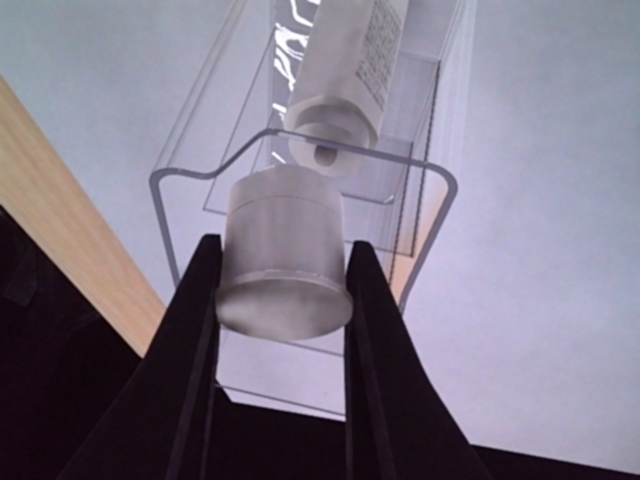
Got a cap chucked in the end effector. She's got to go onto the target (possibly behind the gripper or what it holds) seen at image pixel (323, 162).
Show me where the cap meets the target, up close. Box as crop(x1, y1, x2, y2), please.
crop(120, 40, 450, 370)
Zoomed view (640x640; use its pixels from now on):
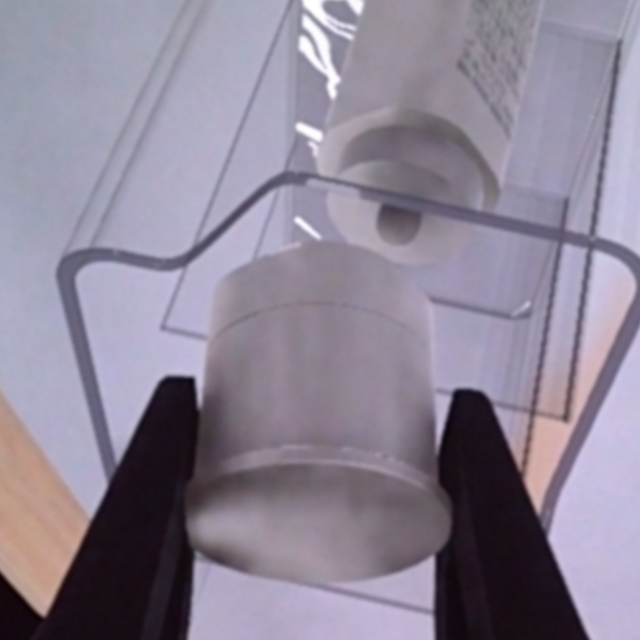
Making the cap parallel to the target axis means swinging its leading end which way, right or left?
right
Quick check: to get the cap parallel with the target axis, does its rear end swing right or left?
left
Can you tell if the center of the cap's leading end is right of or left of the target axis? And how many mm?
5.6 mm left
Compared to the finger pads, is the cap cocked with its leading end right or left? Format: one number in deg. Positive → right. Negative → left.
0
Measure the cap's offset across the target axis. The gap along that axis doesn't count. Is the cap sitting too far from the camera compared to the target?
No
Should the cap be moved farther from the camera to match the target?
Yes
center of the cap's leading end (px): (322, 312)
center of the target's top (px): (393, 238)
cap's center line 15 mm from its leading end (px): (318, 430)
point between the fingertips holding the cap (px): (323, 408)
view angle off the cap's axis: 54°
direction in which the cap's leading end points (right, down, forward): [0.00, -0.84, 0.54]
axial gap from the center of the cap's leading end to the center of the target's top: 19.1 mm
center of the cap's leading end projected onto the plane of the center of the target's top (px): (360, 184)
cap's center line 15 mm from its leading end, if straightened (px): (287, 427)
